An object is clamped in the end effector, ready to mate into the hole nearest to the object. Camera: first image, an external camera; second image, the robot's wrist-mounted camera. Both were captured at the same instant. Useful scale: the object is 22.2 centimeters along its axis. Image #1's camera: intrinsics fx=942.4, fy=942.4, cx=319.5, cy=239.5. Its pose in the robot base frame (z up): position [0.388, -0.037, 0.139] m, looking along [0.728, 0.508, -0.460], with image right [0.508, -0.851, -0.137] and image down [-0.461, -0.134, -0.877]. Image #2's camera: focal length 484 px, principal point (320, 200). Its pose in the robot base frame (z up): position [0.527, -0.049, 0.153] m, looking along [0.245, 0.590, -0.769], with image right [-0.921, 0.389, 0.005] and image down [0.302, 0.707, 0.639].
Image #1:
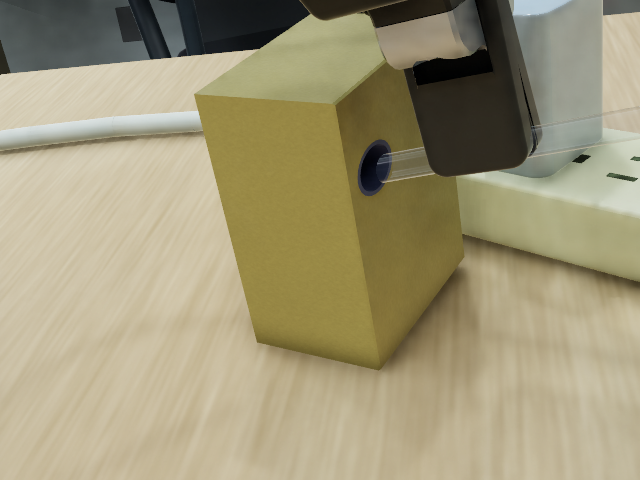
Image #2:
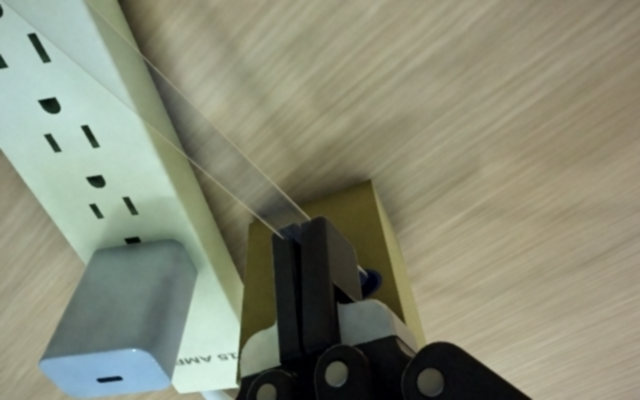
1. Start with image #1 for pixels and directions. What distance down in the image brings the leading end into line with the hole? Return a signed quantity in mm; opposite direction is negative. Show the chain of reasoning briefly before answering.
Leading end at (384, 168), hole at (375, 167)
Gap along the axis ≈ 2.4 mm
Pushed straight in, it lands at (375, 167)
Its miss has a component of 0.6 px up in the image
Scale that way ≈ 4.32 px/mm
Offset = 0.6 / 4.32 = 0.1 mm
Answer: 0.1

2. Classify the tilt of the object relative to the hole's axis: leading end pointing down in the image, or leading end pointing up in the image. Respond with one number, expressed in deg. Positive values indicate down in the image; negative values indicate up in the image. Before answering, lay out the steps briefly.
Leading end at (384, 168)
50 mm back along its center line: (601, 129)
If it were straight, that would be at (601, 191)
The difference has a component of 62.0 px up in the image
At about 4.94 px/mm, that's 62.0 / 4.94 = 12.6 mm
Its rear end leans asin(12.6 / 50) = 15° that way, so its leading end points down in the image
Answer: 15

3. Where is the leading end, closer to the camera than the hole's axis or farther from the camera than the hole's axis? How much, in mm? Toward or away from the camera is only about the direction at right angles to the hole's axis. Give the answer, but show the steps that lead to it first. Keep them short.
Image #1: leading end at (384, 168), hole at (375, 167)
Image #2: leading end at (353, 280), hole at (356, 285)
Let g be the gap along the axis, d the offset away from image #1's camera, and s the offset downward in image #1
s ≈ -0.1 mm
In image #1 it looks 2.2 mm out along the axis: 0.88 g + 0.47 d = 2.2
In image #2 it looks -0.2 mm across the axis (right is positive): -0.7 d + 0.72 s = -0.2
Solving: g = 2.4 mm, d = 0.2 mm
Answer: farther, 0.2 mm
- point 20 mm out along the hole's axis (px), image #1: (454, 176)
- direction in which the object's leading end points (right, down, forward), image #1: [-0.85, 0.12, 0.52]
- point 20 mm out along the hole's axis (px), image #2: (333, 244)
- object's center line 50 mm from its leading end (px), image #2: (265, 200)
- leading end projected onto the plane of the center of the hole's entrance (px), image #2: (356, 285)
